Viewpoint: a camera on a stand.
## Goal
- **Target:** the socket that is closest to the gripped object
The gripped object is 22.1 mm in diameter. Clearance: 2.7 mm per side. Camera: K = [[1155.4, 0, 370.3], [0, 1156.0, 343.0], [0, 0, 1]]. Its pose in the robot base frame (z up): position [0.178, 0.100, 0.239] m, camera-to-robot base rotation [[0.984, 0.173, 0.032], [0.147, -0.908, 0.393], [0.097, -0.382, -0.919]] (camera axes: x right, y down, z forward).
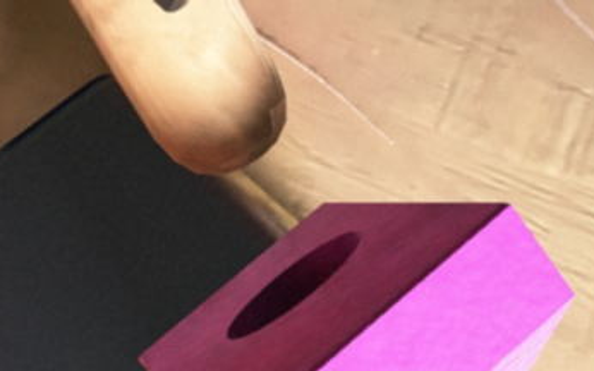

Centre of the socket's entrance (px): (293,284)
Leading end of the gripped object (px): (250,160)
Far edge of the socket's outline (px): (284,270)
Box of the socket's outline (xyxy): [226, 231, 361, 339]
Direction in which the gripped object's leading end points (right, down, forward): [0.49, 0.81, 0.33]
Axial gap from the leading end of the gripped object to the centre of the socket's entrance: 20.0 mm
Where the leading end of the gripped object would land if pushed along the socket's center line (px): (325,256)
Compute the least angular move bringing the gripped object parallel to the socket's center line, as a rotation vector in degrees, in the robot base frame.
[-1, -5, 4]
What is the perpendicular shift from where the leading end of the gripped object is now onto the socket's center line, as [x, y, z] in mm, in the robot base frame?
[-4.4, -5.6, -0.9]
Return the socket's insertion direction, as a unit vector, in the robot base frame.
[0.72, -0.49, -0.49]
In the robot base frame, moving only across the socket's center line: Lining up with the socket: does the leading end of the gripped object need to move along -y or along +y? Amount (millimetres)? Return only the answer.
-y, 5.6 mm
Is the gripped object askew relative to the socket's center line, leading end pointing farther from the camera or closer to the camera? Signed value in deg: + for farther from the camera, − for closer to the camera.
3
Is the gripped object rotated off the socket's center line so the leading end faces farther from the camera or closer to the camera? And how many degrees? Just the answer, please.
Farther, 3°
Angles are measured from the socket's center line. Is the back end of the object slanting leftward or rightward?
It slants rightward.
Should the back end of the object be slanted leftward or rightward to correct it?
It should be slanted leftward.
